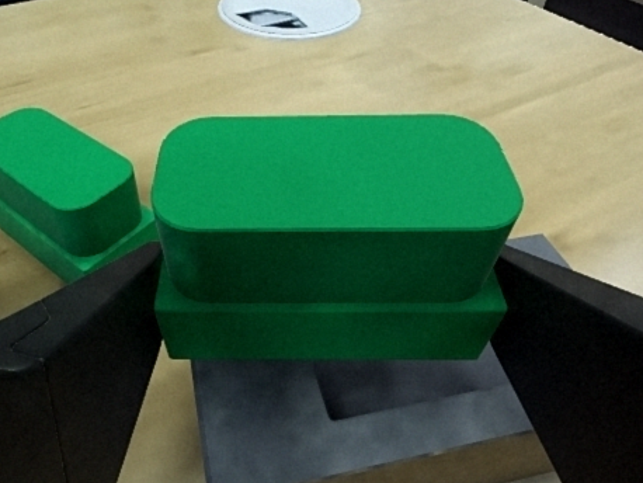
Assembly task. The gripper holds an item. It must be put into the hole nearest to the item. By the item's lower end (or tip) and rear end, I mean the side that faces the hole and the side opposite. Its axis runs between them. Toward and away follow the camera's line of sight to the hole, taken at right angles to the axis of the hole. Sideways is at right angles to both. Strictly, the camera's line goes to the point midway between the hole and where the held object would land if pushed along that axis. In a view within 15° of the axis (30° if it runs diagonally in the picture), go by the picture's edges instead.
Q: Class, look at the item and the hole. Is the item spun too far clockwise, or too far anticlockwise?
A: clockwise

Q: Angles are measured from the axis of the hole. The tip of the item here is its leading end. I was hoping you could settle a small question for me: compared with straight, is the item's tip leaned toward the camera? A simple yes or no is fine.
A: No

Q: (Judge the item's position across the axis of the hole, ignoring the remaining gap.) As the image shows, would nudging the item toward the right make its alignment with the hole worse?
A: No

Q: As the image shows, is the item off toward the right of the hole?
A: No

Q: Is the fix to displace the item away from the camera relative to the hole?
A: Yes

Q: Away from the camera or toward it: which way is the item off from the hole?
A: toward

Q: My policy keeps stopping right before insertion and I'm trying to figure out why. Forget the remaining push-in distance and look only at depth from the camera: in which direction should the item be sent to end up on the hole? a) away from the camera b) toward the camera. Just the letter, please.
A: a
